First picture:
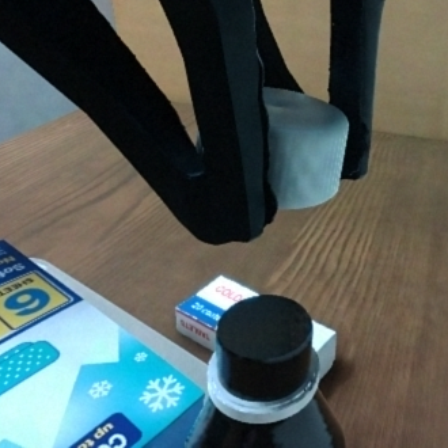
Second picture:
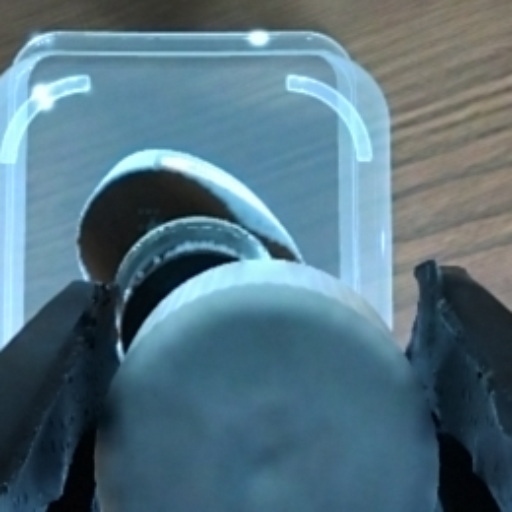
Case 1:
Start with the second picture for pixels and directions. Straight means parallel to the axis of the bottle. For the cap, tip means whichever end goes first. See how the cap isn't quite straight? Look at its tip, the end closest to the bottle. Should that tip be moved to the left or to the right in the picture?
Left

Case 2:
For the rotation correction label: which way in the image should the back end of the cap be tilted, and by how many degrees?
Right, 5°

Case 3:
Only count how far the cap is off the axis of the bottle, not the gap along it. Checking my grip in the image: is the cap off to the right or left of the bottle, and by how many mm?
Right, 5.4 mm

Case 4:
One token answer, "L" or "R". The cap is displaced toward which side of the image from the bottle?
R

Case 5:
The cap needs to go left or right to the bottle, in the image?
Left

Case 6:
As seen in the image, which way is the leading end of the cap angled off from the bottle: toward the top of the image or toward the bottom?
bottom

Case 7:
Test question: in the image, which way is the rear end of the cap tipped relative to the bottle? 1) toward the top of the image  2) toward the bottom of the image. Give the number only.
1

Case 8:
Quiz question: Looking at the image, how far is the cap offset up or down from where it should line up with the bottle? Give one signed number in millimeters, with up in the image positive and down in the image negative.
+4.8 mm
